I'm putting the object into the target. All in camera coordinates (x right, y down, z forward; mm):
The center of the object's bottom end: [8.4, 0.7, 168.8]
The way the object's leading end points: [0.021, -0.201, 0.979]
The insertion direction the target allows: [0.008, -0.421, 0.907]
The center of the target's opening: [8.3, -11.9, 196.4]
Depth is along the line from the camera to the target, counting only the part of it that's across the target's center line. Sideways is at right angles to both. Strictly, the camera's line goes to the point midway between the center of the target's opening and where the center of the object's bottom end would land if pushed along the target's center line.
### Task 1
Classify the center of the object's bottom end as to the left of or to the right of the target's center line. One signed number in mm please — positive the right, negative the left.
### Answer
0.4
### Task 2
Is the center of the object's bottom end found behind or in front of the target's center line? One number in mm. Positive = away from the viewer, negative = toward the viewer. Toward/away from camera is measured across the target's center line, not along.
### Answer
-0.1
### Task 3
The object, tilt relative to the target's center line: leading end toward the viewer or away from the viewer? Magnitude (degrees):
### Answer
Away, 13°
